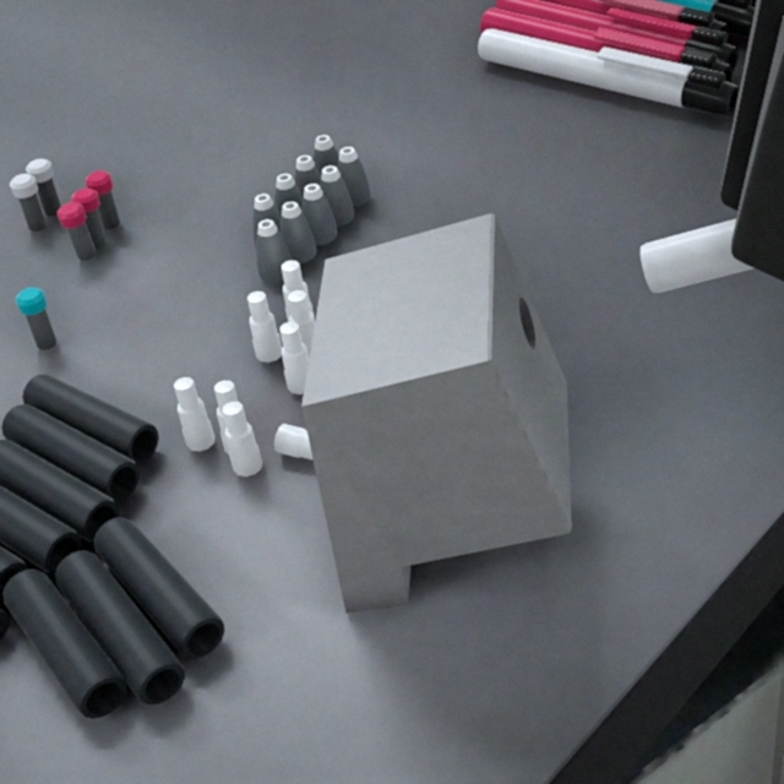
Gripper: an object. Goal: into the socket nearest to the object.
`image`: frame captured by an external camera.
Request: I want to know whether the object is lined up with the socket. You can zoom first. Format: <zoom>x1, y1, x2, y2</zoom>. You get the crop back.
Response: <zoom>490, 160, 780, 450</zoom>
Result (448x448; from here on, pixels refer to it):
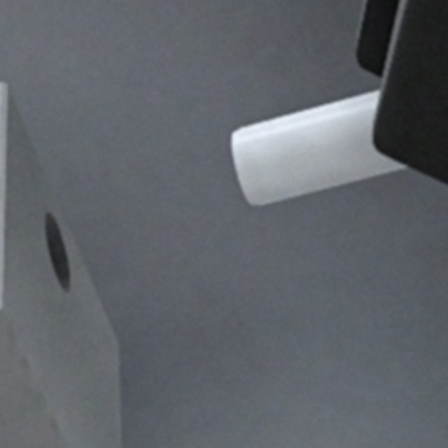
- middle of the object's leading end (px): (243, 168)
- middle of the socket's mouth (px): (57, 252)
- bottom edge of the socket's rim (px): (68, 293)
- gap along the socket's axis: 23.2 mm
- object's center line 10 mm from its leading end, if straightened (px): (325, 147)
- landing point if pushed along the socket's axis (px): (60, 215)
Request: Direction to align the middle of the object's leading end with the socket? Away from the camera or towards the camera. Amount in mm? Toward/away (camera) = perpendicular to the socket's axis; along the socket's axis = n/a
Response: towards, 7.1 mm
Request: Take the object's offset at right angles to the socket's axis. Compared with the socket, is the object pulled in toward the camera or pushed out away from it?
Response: Pushed out
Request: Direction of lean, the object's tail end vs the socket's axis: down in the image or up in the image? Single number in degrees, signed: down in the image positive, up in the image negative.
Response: 0
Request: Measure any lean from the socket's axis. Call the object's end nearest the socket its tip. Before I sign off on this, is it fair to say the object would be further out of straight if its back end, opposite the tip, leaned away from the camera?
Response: No
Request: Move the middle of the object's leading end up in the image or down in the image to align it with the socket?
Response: down
